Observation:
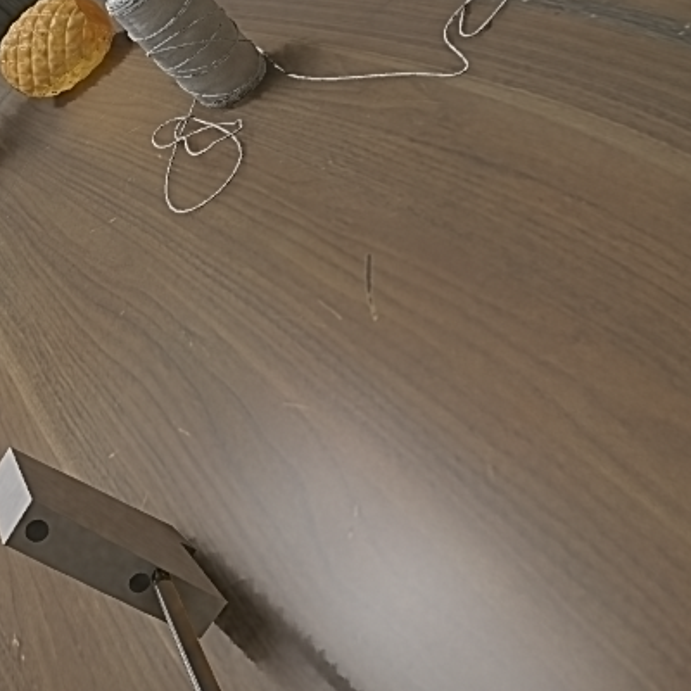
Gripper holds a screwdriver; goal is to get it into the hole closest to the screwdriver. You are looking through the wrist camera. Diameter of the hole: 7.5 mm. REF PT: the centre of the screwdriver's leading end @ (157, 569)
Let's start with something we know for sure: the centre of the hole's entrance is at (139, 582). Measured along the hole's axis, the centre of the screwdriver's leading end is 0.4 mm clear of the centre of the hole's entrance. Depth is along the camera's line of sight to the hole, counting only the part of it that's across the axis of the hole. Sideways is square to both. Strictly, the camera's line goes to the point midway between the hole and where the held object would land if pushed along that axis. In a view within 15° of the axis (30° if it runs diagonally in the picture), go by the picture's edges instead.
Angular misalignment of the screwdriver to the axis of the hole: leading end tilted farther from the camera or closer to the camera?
Farther
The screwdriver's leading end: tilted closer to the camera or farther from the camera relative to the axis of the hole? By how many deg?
Farther, 6 degrees
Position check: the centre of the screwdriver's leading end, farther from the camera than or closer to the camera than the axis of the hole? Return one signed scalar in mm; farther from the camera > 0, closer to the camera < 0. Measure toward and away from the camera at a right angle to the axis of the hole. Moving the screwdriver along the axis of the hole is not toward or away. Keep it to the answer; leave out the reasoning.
-1
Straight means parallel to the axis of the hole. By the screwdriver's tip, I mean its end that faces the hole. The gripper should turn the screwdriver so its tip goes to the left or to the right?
So the tip goes to the left.
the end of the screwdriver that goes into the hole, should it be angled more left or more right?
left
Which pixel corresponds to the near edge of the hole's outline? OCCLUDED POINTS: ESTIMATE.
(134, 574)
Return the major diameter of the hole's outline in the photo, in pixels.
23 px
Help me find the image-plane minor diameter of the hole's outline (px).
19 px
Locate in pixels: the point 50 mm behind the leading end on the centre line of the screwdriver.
(189, 648)
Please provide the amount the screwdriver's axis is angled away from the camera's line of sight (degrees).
27 degrees
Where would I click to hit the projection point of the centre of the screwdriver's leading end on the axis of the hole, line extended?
(140, 583)
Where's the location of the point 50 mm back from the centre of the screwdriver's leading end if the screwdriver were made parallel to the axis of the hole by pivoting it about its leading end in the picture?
(213, 651)
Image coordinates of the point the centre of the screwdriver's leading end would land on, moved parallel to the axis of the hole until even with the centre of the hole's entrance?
(156, 568)
